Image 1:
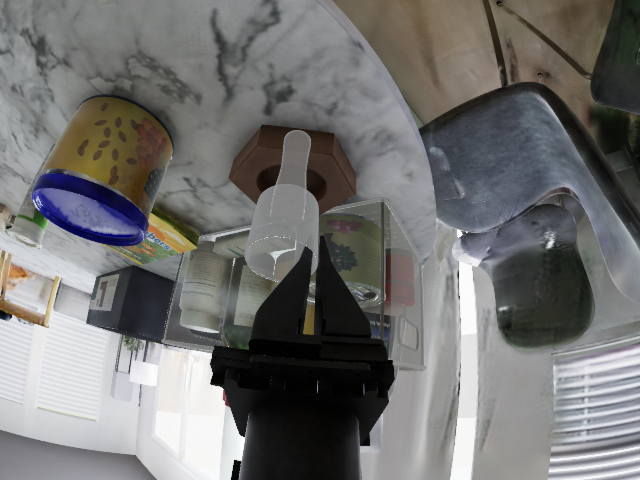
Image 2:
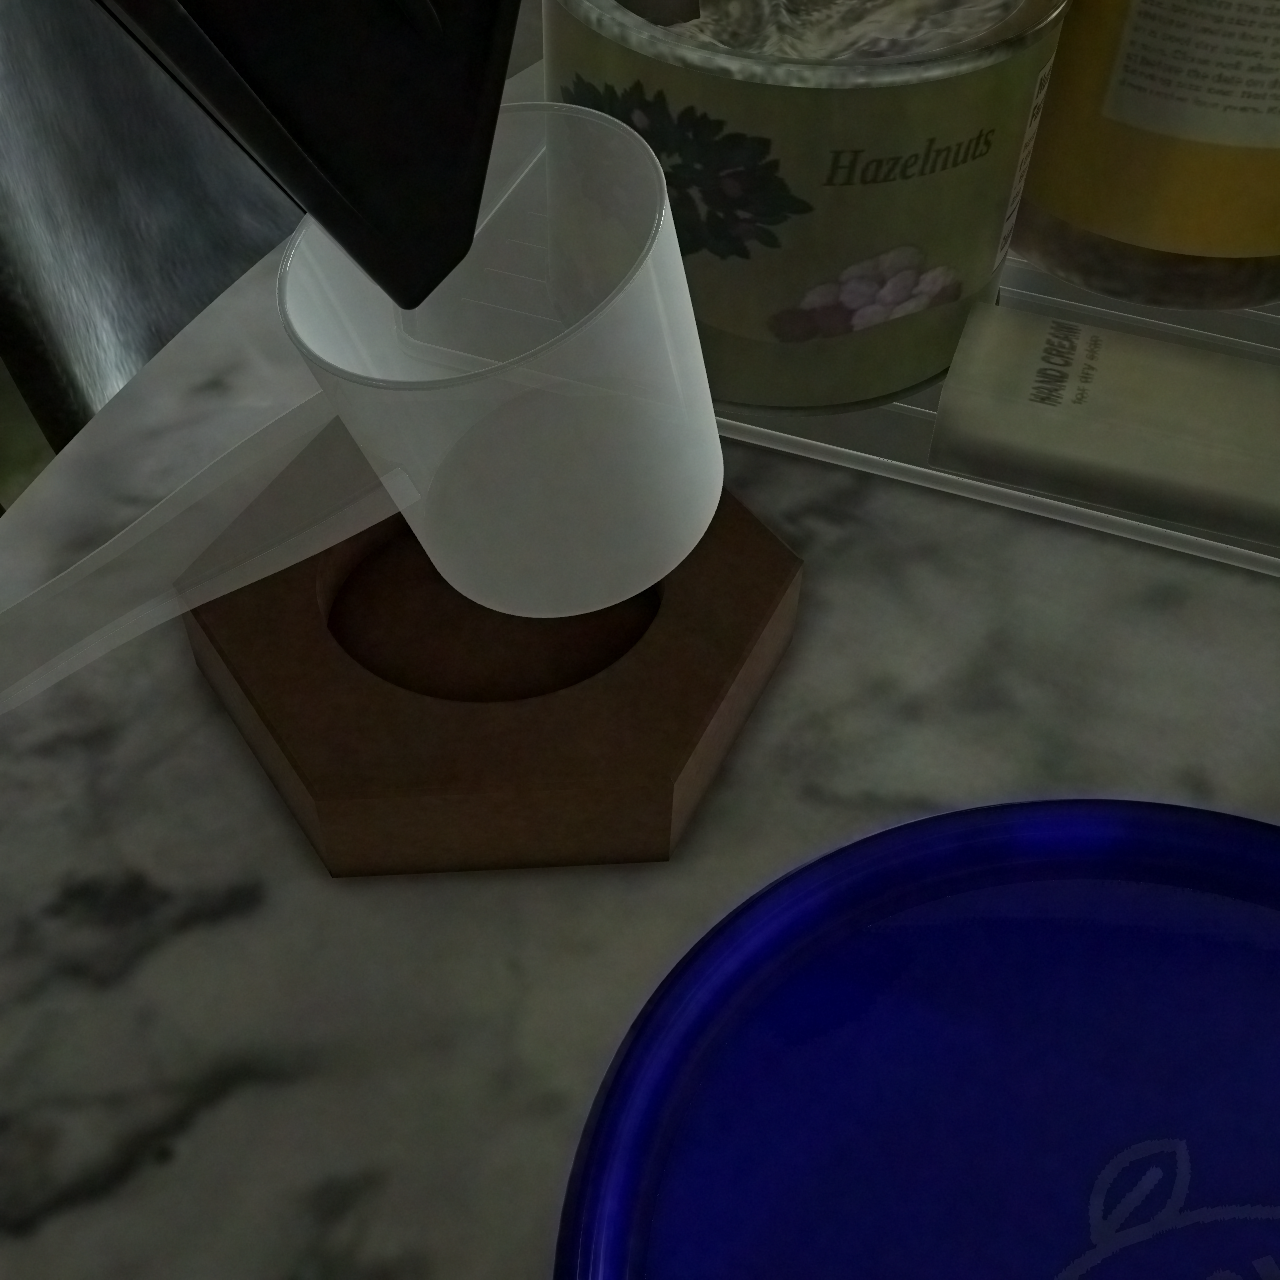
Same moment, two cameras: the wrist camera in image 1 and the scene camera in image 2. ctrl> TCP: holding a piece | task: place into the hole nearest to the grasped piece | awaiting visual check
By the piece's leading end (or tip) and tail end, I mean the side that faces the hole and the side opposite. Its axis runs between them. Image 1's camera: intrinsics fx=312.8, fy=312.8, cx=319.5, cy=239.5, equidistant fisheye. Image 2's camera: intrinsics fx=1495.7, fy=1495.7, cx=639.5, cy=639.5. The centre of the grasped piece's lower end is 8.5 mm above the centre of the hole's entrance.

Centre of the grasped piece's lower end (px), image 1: (288, 206)
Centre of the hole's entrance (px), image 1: (291, 186)
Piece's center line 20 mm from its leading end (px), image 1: (285, 227)
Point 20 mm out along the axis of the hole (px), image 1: (287, 211)
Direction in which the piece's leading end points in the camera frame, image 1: [0.03, -0.76, 0.64]
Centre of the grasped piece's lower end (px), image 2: (572, 495)
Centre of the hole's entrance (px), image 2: (492, 569)
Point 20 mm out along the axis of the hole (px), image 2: (485, 462)
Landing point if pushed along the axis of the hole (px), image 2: (573, 538)
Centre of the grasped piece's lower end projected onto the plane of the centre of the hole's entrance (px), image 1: (289, 196)
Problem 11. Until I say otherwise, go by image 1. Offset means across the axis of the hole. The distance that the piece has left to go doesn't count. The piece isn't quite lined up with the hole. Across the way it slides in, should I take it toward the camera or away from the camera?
toward
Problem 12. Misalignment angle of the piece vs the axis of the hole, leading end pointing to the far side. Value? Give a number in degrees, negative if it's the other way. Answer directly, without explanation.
+15.6
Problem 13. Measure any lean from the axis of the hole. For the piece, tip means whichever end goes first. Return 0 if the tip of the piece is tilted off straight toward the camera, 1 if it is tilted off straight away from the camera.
1
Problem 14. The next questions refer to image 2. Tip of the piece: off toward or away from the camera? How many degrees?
Away, 7.2°
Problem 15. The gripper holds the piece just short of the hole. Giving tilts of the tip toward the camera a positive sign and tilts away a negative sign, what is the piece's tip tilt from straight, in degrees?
-7.2°
